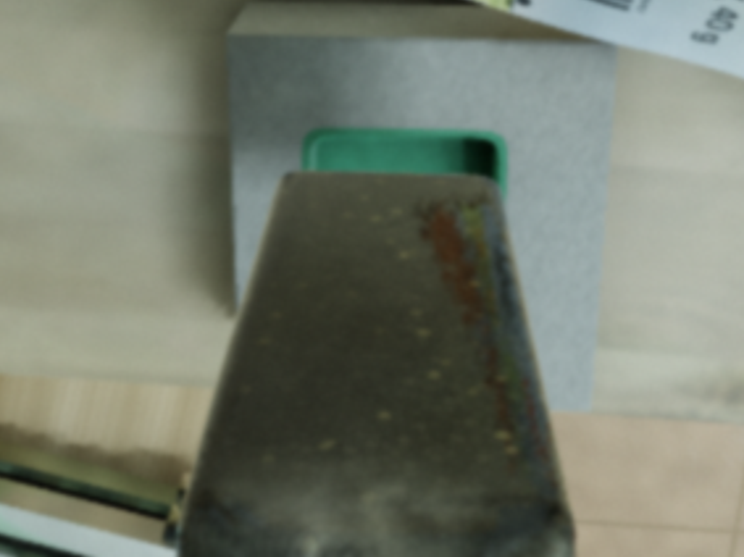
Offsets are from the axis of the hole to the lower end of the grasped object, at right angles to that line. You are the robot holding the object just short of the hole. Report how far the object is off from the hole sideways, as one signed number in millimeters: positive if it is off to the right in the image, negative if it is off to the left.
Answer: -4 mm
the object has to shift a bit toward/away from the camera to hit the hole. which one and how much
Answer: away, 12 mm
